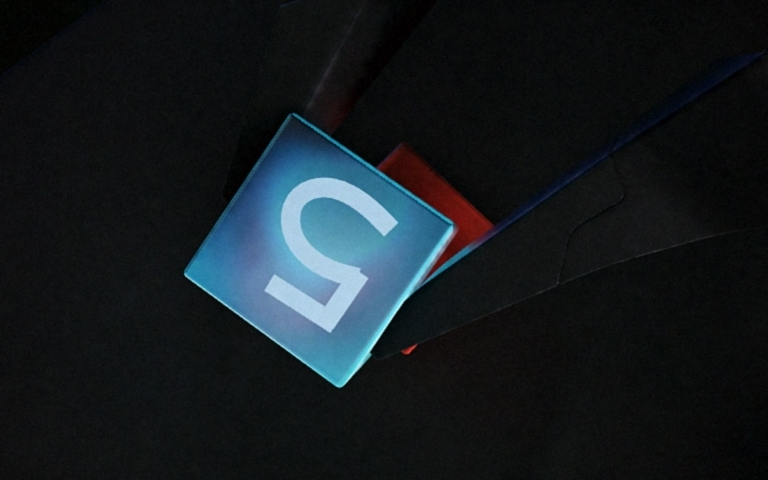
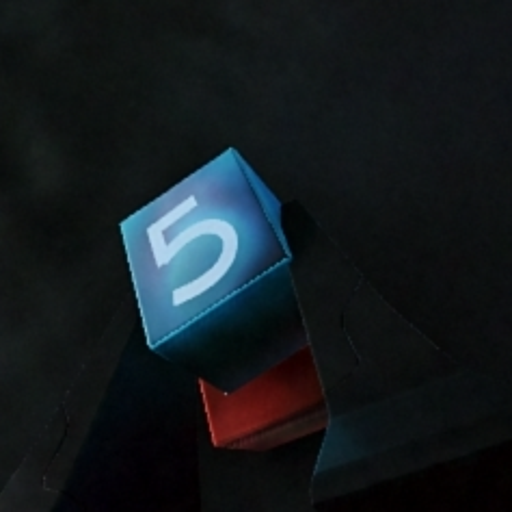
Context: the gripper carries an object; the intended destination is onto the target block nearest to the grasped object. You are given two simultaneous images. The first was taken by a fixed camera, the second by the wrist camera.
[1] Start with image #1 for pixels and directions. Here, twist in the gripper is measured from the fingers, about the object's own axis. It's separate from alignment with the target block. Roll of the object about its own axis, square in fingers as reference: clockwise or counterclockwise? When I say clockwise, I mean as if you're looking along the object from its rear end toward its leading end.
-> counterclockwise
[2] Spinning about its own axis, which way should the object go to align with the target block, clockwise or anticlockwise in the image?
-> It should go clockwise.
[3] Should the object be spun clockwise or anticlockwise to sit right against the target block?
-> clockwise
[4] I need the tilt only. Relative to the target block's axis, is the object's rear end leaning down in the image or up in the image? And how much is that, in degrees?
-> down, 8 deg
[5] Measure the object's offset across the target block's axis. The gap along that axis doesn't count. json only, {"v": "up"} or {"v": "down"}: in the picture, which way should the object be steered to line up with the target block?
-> {"v": "up"}
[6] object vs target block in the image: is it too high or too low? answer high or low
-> low
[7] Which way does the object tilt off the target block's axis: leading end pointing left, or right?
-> right
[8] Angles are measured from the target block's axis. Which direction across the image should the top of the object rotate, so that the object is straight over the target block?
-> Right
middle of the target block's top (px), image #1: (404, 245)
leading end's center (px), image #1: (348, 247)
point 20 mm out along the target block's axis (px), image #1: (403, 228)
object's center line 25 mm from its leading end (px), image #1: (321, 249)
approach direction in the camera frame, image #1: [0.03, 0.15, 0.99]
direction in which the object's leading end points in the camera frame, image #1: [0.12, 0.00, 0.99]
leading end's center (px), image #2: (261, 296)
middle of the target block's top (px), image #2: (254, 349)
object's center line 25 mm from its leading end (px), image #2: (206, 248)
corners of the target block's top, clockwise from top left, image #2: (182, 308), (291, 259), (342, 398), (212, 448)
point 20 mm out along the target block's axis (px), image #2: (218, 332)
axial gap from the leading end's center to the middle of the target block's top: 5 mm
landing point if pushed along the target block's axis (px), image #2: (269, 302)
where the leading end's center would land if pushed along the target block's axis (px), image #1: (350, 251)
